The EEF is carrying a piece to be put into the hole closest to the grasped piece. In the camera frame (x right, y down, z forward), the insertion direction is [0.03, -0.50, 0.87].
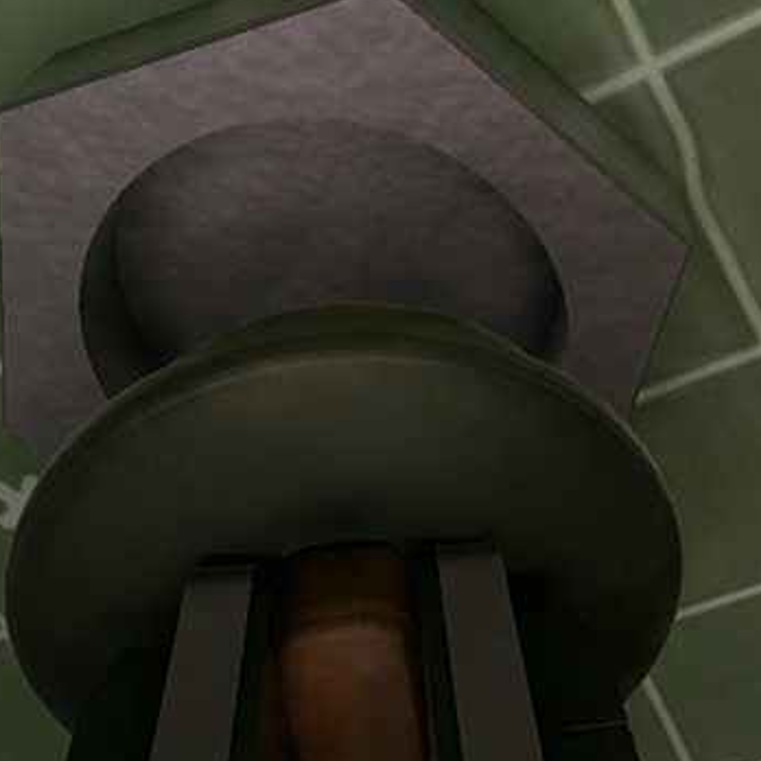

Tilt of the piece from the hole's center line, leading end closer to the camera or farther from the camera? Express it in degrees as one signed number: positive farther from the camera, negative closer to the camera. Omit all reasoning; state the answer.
2

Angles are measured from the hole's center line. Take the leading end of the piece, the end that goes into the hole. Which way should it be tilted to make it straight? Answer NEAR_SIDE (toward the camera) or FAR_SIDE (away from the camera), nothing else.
NEAR_SIDE
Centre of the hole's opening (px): (324, 344)
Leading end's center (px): (354, 507)
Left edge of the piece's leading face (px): (99, 483)
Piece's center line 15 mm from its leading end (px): (356, 631)
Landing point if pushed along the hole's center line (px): (381, 349)
